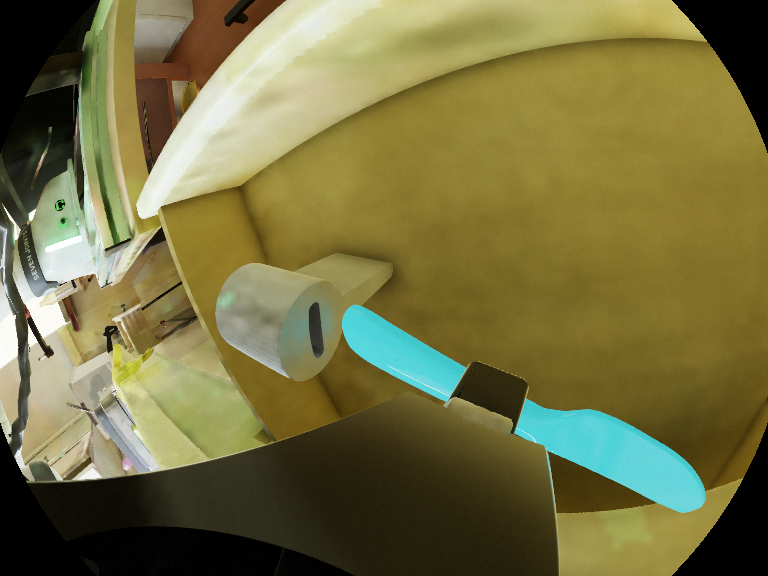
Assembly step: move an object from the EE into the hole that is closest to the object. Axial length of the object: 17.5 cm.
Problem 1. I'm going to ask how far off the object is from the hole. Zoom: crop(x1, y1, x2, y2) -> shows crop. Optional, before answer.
crop(280, 200, 520, 440)
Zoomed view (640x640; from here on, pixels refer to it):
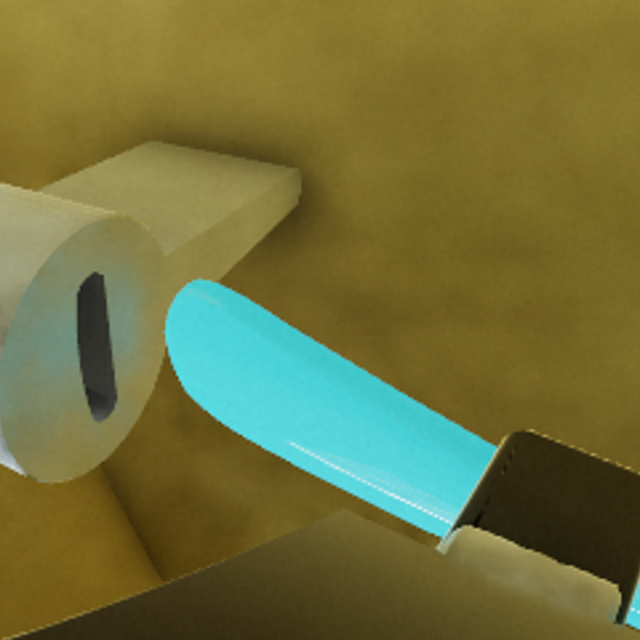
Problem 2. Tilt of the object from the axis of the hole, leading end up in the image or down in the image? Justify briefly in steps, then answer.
Leading end at [173, 328]
50 mm back along its center line: [410, 466]
If it were straight, that would be at [450, 412]
The difference has a component of 62.6 px down in the image
At about 6.77 px/mm, that's 62.6 / 6.77 = 9.2 mm
Its tail end leans asin(9.2 / 50) = 11° that way, so its leading end points up in the image
Answer: up
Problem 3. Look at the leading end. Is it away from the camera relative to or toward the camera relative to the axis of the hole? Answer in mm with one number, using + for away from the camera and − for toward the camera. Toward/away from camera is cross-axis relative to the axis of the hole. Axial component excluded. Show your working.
Leading end at [173, 328], hole at [95, 353]
Gap along the axis ≈ 5.7 mm
Pushed straight in, it lands at [147, 320]
Its miss has a component of 38.2 px away from the camera
Scale that way ≈ 3.08 px/mm
Offset = 38.2 / 3.08 = 12.4 mm
Answer: 12.4
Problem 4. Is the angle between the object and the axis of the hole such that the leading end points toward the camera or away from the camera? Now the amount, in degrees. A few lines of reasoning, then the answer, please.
If it were straight, the object would be seen about 61° from end-on
It's seen about 50° from end-on
Its tail end leans 61 - 50 = 11° toward the camera, so its leading end points away from the camera
Answer: 11° away
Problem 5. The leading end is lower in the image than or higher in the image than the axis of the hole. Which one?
higher
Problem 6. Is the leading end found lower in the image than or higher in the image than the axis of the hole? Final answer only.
higher
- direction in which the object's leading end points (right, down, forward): [-0.74, -0.32, 0.59]
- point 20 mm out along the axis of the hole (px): [198, 391]
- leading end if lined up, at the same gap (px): [123, 363]
